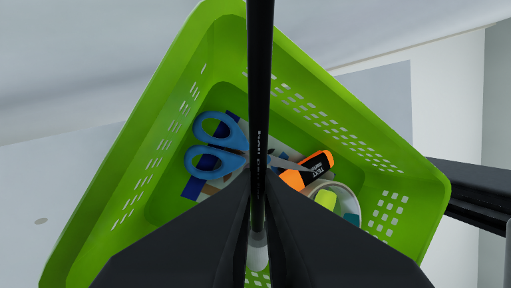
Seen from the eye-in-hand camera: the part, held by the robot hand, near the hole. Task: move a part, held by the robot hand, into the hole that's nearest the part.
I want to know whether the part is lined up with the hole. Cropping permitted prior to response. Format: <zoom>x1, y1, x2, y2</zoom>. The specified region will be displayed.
<zoom>200, 180, 300, 280</zoom>
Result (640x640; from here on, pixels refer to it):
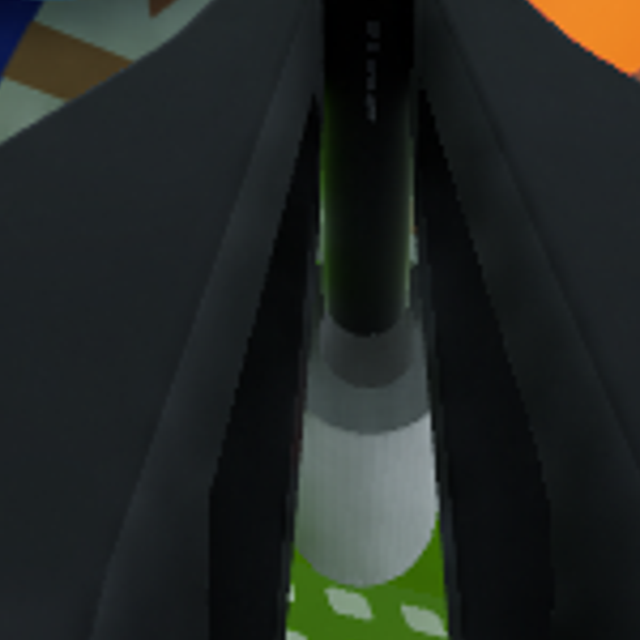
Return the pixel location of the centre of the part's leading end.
[366, 300]
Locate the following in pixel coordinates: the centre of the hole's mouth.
[368, 336]
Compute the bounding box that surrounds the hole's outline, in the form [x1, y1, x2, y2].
[318, 287, 418, 388]
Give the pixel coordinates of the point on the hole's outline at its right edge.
[419, 339]
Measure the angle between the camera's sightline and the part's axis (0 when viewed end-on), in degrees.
32°
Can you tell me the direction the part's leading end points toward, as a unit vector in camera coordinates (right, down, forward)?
[0.00, 0.84, 0.54]
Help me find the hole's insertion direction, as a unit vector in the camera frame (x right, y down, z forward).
[-0.02, 0.80, 0.60]
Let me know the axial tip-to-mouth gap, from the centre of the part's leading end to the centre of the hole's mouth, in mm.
3.9 mm
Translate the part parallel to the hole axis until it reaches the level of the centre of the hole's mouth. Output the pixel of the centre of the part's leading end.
[365, 318]
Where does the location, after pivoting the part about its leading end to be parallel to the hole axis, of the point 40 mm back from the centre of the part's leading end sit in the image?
[377, 70]
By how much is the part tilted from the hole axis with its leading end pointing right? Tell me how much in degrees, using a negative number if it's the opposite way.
1
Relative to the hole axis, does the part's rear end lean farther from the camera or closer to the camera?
farther
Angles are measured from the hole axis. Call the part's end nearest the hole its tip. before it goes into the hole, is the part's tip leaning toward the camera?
yes
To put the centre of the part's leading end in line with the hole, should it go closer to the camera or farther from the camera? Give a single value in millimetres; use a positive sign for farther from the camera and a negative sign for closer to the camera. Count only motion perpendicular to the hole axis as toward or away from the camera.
-2.0
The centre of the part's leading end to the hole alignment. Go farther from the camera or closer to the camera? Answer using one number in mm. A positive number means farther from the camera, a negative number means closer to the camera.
-2.0
